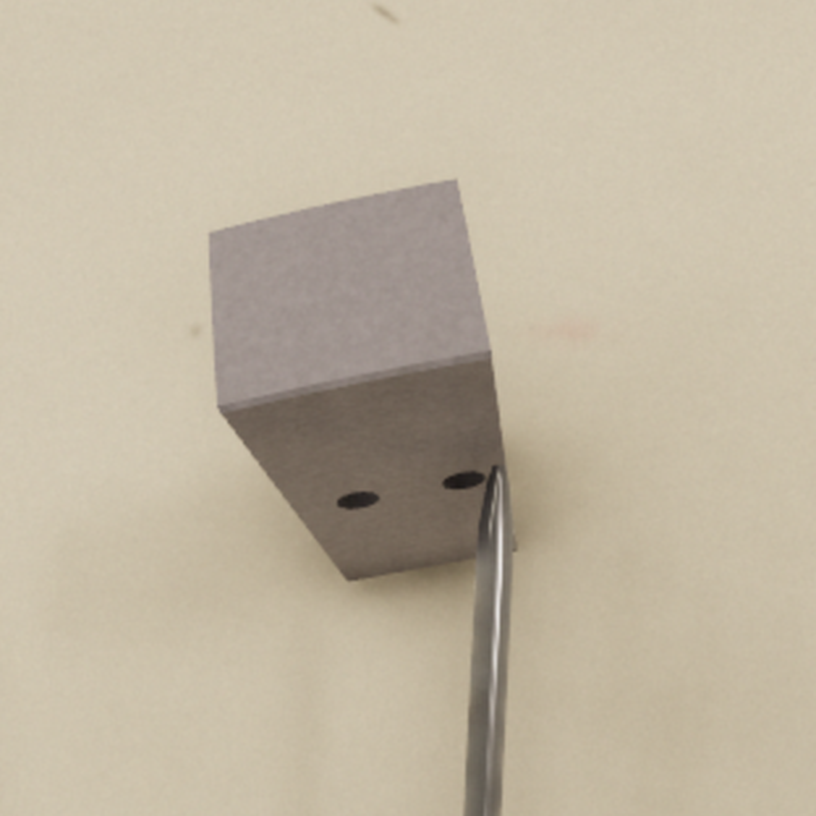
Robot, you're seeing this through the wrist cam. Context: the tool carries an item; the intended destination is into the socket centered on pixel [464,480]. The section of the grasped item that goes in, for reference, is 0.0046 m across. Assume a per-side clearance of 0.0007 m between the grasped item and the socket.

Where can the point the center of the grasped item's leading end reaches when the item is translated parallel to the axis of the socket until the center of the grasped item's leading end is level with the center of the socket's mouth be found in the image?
[495, 448]

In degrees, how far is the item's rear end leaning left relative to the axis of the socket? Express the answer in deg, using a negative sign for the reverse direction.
12

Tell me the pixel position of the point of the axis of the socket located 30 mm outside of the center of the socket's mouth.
[500, 698]

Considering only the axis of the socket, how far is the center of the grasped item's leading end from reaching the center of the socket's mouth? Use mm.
2.5 mm

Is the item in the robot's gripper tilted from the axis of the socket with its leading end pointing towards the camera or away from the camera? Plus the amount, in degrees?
6° towards

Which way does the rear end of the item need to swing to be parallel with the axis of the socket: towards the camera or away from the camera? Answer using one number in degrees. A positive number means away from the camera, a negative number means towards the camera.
-6

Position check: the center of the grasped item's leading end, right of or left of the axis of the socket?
Right

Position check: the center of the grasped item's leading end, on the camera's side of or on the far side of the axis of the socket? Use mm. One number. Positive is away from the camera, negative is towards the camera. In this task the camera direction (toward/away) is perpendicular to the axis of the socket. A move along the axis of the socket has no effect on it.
-8.8

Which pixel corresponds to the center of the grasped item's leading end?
[499, 466]

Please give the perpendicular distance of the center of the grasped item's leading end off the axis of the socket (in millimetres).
10.0
